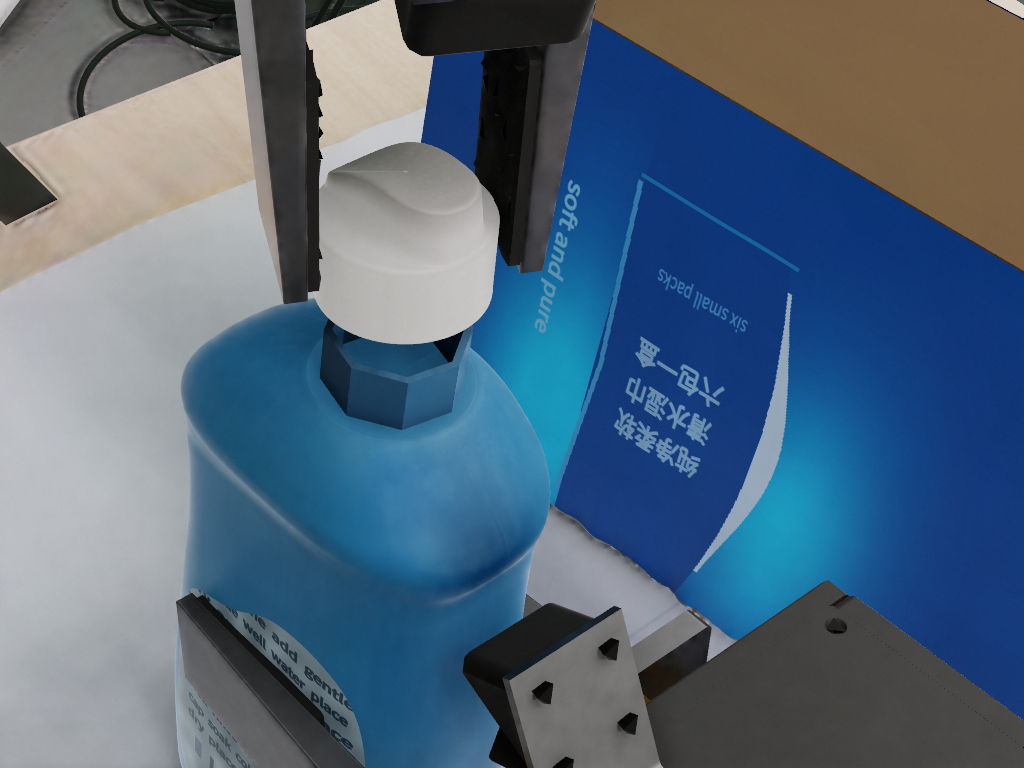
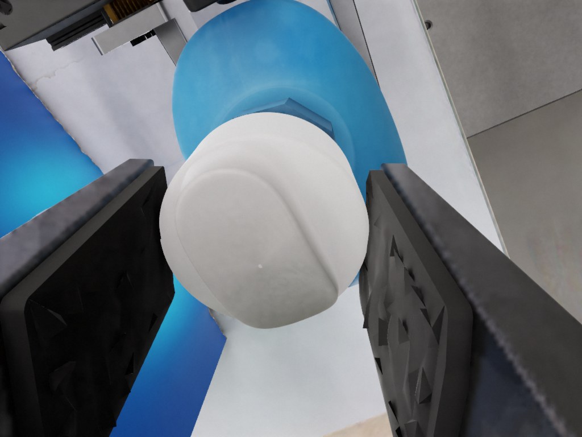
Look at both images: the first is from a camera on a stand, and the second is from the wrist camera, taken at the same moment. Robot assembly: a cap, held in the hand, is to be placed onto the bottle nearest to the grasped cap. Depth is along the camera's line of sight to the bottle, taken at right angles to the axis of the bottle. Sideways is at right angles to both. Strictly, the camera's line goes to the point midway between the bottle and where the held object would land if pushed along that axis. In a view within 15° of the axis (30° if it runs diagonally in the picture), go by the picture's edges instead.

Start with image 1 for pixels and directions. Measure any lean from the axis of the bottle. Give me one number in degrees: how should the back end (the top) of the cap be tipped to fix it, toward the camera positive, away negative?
+4°
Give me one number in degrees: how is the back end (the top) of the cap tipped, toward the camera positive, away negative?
-4°
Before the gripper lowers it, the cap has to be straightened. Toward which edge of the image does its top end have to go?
Right
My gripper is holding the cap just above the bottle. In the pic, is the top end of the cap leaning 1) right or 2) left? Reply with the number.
2
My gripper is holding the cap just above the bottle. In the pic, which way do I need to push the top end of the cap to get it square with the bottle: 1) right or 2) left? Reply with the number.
1
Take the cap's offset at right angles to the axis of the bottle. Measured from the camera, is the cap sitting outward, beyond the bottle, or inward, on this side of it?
Outward
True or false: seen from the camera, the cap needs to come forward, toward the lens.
True
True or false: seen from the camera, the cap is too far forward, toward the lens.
False
